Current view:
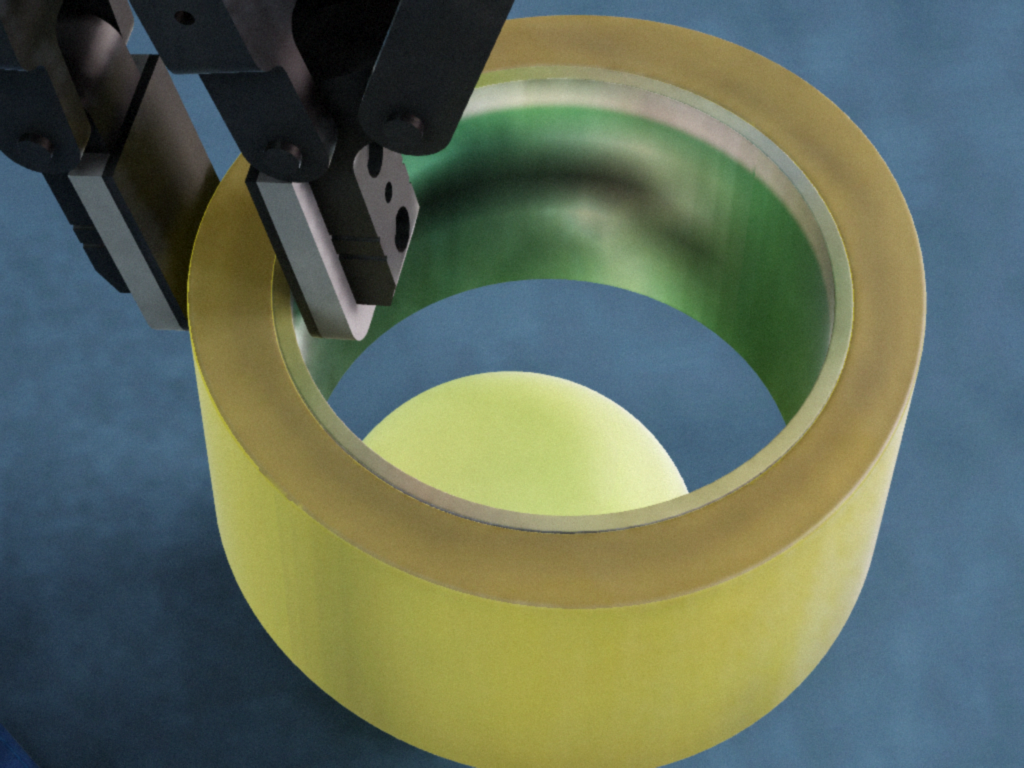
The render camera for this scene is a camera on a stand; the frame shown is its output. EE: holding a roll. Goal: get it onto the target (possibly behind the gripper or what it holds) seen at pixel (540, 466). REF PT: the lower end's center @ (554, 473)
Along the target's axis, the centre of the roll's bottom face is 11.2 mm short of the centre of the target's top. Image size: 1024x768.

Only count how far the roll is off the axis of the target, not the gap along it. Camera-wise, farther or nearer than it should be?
Nearer

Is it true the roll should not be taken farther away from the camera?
No

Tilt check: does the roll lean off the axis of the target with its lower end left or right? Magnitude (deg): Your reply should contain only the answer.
8 degrees right

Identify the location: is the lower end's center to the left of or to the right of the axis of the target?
Right

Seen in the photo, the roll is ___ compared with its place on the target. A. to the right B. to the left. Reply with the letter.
A

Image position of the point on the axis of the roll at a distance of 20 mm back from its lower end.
(557, 400)

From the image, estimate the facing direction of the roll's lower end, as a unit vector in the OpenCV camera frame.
[-0.01, 0.57, 0.82]

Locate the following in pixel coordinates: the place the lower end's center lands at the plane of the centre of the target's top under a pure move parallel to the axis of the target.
(542, 509)

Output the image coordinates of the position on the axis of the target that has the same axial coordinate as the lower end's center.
(552, 430)

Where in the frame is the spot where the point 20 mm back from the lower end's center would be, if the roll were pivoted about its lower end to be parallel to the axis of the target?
(576, 405)
